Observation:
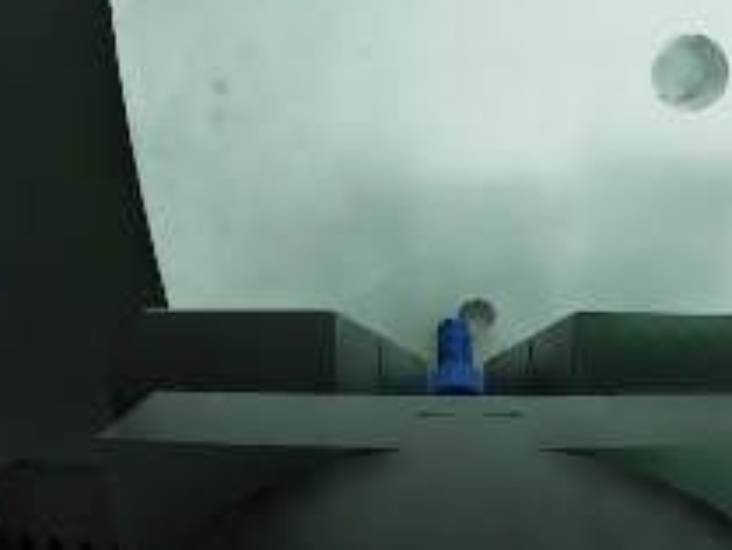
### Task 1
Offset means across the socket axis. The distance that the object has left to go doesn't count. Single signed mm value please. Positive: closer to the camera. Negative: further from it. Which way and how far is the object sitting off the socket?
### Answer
-2.9

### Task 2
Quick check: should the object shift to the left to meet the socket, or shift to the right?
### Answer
It should shift to the right.

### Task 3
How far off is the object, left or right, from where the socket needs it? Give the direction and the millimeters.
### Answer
5.8 mm left
